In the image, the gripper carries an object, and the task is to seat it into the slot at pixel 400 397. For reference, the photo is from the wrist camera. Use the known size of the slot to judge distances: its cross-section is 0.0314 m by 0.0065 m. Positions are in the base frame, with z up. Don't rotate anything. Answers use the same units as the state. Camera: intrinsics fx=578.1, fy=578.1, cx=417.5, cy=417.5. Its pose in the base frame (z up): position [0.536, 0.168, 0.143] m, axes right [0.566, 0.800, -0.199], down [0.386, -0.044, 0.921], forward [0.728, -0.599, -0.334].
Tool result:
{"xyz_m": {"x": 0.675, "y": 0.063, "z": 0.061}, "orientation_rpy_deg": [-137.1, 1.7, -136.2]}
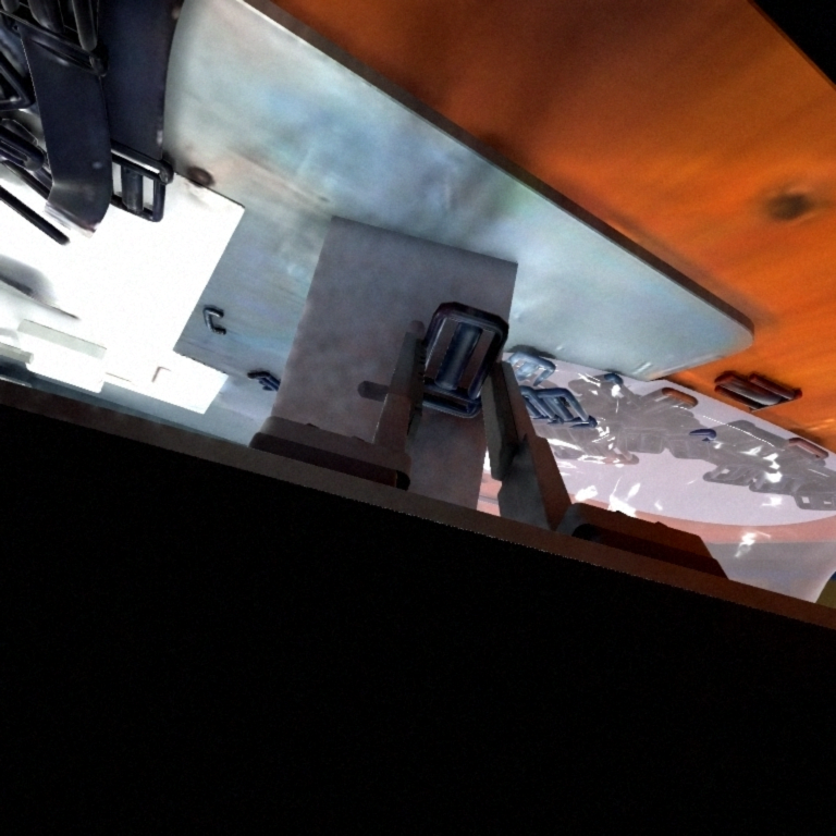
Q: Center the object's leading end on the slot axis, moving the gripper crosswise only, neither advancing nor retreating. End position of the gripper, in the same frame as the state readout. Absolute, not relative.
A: {"x": 0.666, "y": 0.054, "z": 0.059}
